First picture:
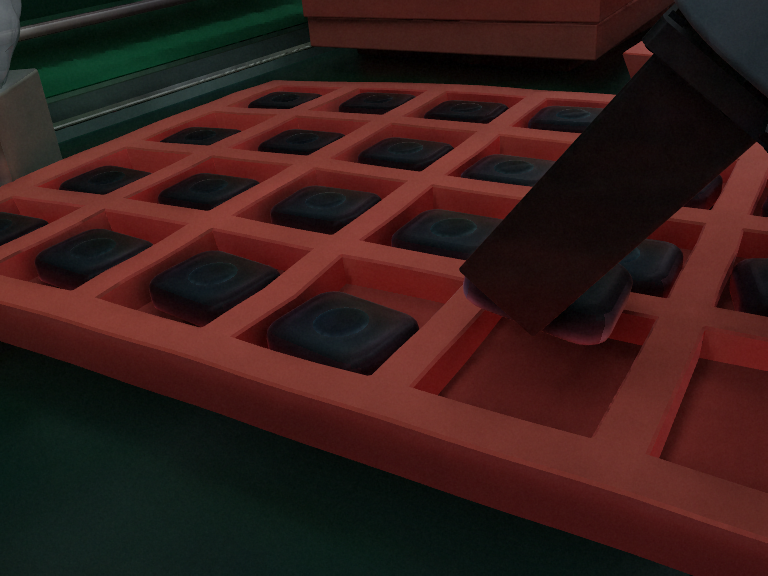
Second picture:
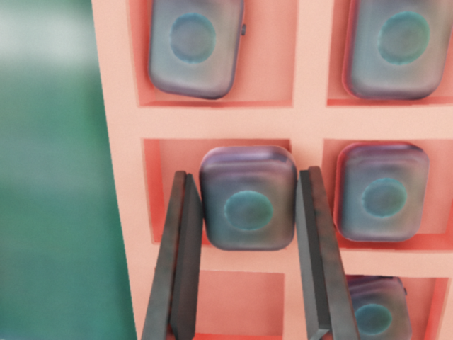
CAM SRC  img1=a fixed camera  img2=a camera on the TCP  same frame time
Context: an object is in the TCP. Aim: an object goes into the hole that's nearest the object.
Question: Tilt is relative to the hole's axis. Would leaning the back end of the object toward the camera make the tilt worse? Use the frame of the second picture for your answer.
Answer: No
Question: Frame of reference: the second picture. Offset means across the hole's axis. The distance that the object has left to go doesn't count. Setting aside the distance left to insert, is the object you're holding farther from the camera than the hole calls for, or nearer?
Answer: Nearer
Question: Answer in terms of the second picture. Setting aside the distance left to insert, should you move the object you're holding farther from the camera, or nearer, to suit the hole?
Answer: Farther
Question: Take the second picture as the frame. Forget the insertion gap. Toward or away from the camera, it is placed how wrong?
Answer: Too much toward the camera
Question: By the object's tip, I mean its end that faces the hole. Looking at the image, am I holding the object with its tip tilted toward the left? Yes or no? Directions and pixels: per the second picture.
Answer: Yes
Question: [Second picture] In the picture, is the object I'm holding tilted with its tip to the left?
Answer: Yes
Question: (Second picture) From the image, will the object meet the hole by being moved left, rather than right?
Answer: Yes
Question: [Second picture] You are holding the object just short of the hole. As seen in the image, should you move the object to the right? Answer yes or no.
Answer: No
